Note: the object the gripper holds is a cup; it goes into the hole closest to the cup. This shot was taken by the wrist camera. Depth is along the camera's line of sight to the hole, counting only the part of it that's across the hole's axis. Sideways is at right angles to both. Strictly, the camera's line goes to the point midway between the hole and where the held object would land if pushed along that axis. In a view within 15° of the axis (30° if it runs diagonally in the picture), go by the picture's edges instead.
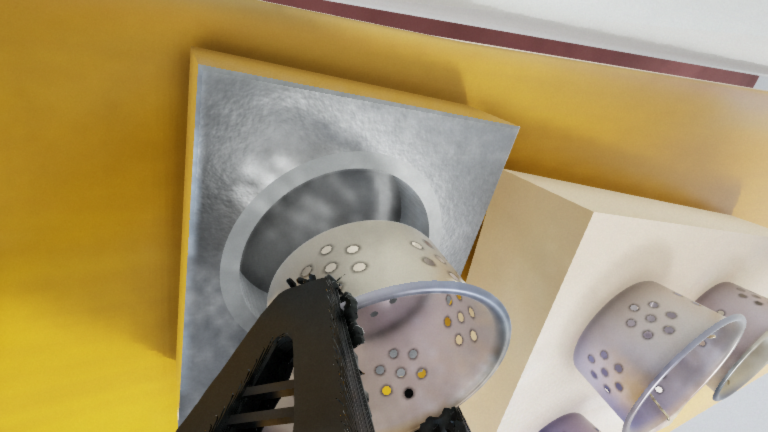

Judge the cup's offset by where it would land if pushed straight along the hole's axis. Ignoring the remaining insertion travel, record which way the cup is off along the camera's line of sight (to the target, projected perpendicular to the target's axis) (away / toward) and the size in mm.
Away, 9 mm

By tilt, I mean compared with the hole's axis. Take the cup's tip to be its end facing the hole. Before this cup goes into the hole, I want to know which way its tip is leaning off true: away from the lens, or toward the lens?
Toward the lens

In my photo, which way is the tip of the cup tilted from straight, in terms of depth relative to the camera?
Toward the camera

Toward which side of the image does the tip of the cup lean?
Right

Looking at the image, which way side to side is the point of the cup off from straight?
Right

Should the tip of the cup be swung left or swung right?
It should be swung left.
